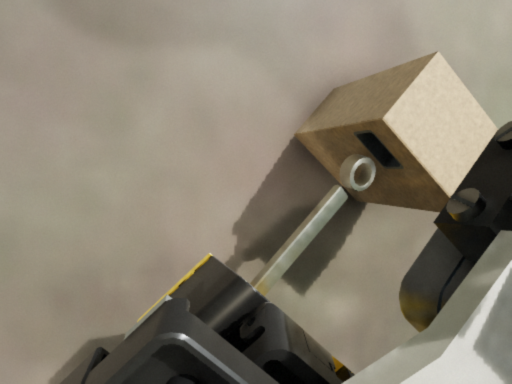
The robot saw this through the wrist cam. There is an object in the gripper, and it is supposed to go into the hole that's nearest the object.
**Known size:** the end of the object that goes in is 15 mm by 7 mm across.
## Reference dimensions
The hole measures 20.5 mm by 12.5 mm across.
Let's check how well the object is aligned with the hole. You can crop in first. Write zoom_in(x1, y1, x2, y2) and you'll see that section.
zoom_in(290, 80, 480, 270)
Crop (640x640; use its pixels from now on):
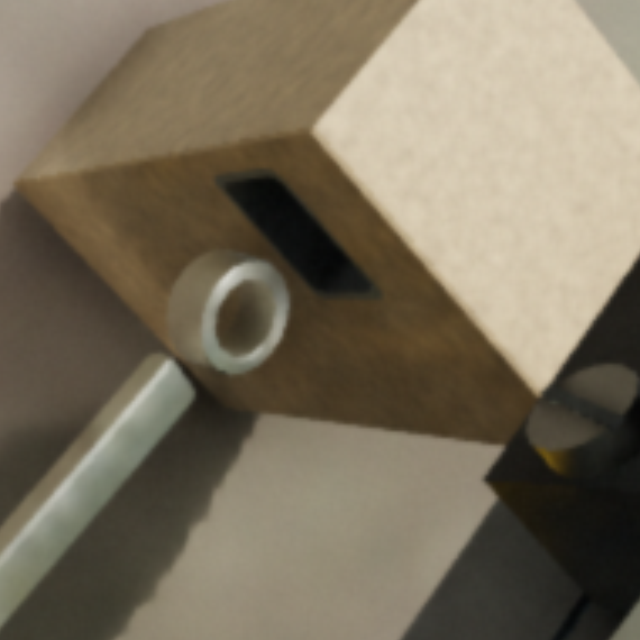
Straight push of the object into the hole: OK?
Not yet. Twist the object 18° anticlockwise, as seen from its tail end. Then push it straight in.
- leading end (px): (264, 268)
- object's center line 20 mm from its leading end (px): (164, 385)
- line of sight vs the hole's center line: 65°
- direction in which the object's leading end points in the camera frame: [0.66, -0.73, 0.16]
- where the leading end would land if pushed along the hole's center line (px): (292, 234)
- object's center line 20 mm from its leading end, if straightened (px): (167, 387)
